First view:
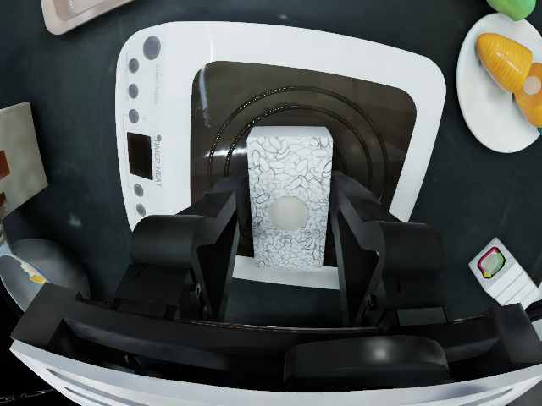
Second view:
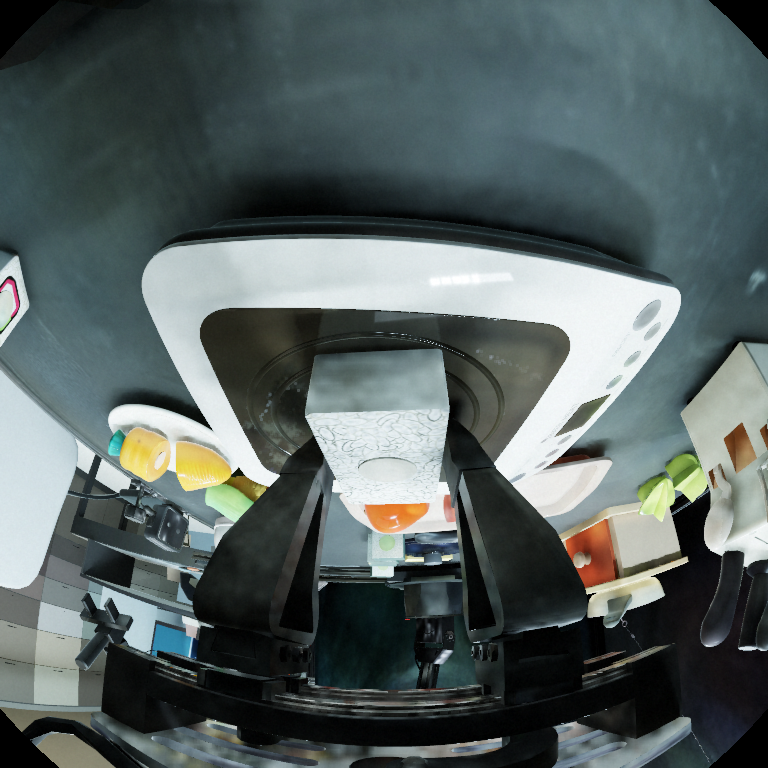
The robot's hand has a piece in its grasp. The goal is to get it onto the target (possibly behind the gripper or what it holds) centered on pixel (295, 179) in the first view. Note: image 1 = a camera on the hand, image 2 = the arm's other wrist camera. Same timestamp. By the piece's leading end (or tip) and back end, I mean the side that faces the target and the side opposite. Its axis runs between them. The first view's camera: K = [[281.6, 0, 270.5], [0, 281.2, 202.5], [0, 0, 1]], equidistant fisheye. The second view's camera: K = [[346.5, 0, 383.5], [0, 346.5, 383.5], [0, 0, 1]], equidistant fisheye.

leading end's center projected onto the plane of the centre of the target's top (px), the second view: [386, 417]
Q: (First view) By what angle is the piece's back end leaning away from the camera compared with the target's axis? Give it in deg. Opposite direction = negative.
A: 0
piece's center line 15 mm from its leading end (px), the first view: [289, 205]
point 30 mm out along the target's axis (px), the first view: [296, 207]
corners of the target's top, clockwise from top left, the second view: [117, 254], [653, 284], [493, 494], [250, 486]
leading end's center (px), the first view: [289, 191]
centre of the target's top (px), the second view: [379, 427]
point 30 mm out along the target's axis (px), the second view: [379, 503]
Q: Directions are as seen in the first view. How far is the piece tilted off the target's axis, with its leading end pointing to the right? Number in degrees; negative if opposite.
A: 0
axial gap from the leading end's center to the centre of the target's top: 0 mm
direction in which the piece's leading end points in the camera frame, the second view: [0.01, -0.79, 0.62]
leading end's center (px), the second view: [386, 418]
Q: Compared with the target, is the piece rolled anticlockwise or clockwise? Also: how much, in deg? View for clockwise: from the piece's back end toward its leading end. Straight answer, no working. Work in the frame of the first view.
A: 8 degrees anticlockwise
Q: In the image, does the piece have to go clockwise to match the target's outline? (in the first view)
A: Yes.
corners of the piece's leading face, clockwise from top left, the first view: [252, 126], [327, 126], [319, 245], [258, 245]
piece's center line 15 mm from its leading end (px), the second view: [386, 455]
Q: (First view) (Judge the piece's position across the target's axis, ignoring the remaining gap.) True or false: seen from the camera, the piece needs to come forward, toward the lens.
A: True
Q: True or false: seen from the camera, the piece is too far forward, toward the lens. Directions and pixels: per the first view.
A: False
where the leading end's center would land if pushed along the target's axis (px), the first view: [289, 191]
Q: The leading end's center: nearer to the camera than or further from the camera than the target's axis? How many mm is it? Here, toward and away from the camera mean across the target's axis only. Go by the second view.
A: 7 mm nearer
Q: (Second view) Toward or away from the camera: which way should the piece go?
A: Away from the camera
